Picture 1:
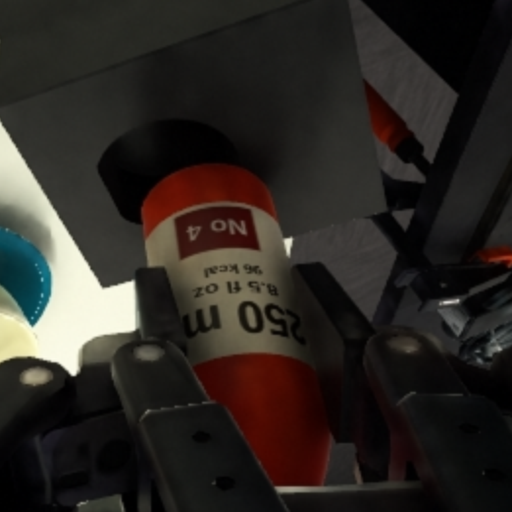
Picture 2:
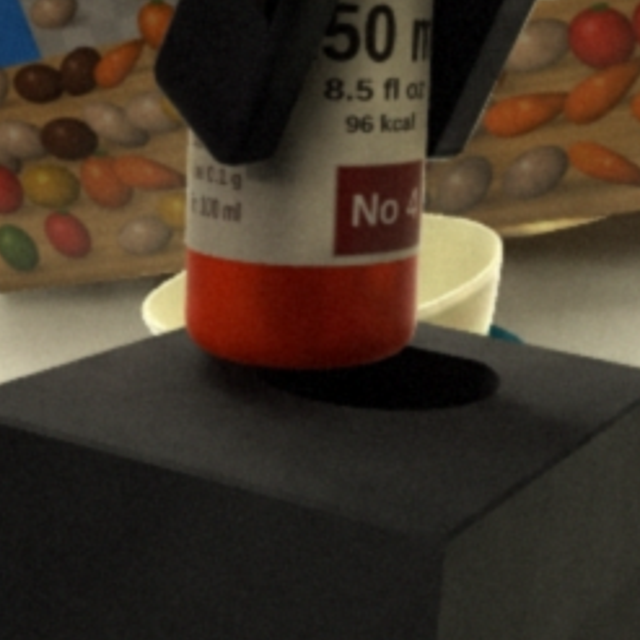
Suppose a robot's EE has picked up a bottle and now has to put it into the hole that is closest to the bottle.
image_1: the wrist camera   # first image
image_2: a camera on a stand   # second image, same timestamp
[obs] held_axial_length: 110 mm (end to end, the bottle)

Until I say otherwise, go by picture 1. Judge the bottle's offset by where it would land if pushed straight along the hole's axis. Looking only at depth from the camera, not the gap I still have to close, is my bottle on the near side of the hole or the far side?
It's on the far side.

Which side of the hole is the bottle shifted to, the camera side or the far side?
The far side, 8.2 mm.

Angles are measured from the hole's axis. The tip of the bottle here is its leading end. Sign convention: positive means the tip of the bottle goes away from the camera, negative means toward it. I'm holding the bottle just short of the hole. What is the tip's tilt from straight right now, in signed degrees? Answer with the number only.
-3

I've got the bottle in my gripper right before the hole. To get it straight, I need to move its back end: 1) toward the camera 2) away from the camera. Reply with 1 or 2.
1
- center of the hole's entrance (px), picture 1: (167, 176)
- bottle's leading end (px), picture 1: (203, 203)
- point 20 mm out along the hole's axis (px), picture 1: (176, 235)
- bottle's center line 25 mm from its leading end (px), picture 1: (219, 284)
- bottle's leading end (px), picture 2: (301, 345)
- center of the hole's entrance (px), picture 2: (377, 371)
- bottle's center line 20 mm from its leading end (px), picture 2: (305, 207)
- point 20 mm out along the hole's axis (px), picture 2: (389, 235)
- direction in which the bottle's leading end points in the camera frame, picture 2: [-0.05, 0.99, 0.13]
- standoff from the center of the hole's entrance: 3.1 mm
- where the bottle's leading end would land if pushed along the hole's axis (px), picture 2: (299, 367)
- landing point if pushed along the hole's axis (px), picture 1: (202, 194)

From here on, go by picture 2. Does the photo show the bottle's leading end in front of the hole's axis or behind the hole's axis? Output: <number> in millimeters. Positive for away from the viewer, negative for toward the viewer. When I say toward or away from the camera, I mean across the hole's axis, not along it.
-0.7
